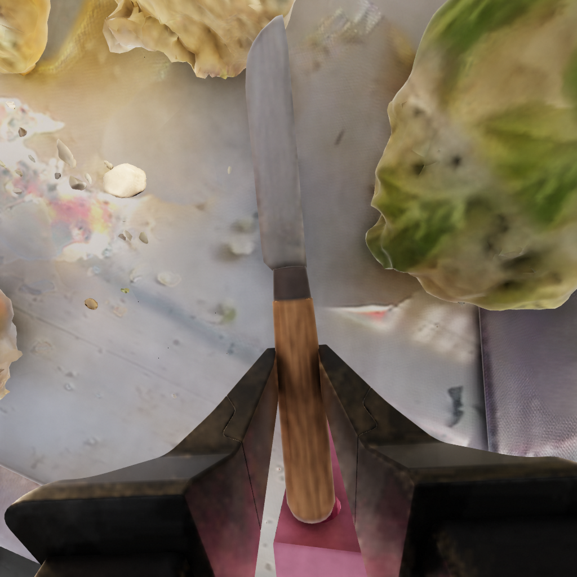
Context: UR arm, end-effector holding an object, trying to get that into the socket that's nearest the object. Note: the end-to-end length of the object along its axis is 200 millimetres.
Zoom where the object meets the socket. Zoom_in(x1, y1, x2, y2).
zoom_in(180, 307, 450, 577)
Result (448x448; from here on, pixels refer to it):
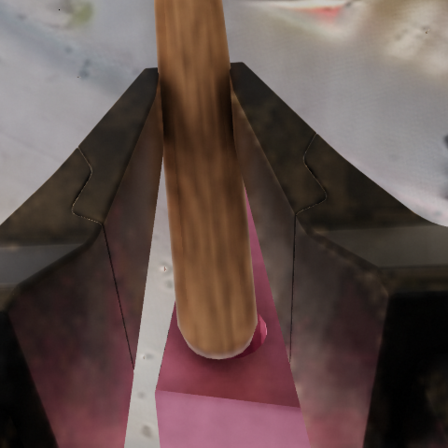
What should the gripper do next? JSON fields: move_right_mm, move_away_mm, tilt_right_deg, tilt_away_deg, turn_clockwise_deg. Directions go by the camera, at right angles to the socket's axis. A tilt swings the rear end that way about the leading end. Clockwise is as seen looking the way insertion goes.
{"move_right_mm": 2.3, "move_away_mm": 5.0, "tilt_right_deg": 0, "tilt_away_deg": 1, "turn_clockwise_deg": 0}
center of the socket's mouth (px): [226, 329]
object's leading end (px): [219, 337]
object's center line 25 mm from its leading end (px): [210, 251]
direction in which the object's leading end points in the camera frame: [0.10, 0.99, 0.10]
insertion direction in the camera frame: [0.09, 0.99, 0.09]
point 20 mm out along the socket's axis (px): [220, 263]
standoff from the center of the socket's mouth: 3.0 mm
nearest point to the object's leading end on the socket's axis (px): [225, 319]
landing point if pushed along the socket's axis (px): [219, 347]
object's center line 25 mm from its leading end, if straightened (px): [211, 250]
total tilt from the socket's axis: 1°
